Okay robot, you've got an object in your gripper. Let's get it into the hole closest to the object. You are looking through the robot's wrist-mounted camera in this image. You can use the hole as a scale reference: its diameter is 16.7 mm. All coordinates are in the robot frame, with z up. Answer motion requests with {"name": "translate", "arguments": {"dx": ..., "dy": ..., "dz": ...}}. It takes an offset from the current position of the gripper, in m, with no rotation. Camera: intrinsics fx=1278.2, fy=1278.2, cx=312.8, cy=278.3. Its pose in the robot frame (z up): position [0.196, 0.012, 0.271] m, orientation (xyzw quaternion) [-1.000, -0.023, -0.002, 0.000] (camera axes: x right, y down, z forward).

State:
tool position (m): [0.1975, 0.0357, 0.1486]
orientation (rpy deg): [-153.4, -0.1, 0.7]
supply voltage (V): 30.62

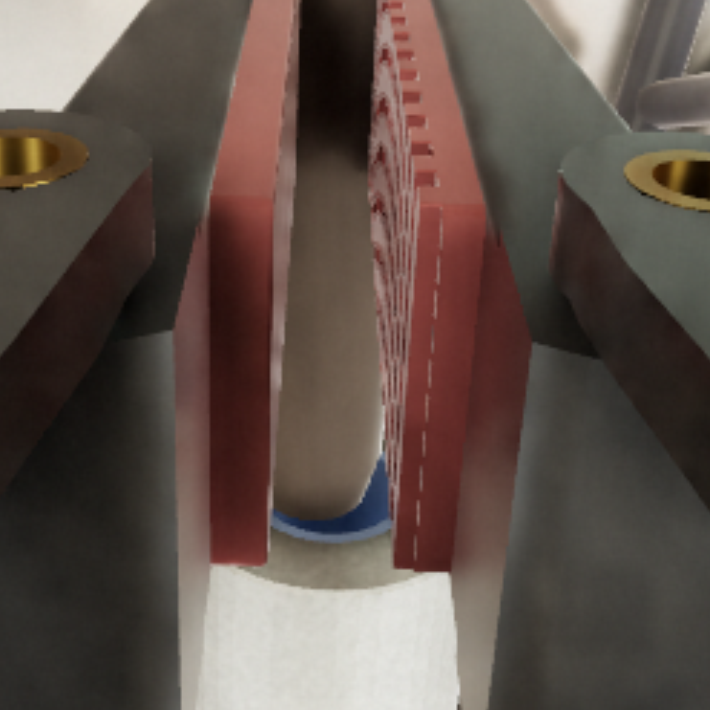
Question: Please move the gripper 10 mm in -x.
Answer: {"name": "translate", "arguments": {"dx": -0.0100, "dy": 0.0000, "dz": 0.0000}}
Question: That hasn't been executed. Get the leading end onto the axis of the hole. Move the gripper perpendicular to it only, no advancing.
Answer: {"name": "translate", "arguments": {"dx": 0.0020, "dy": 0.0008, "dz": -0.0015}}
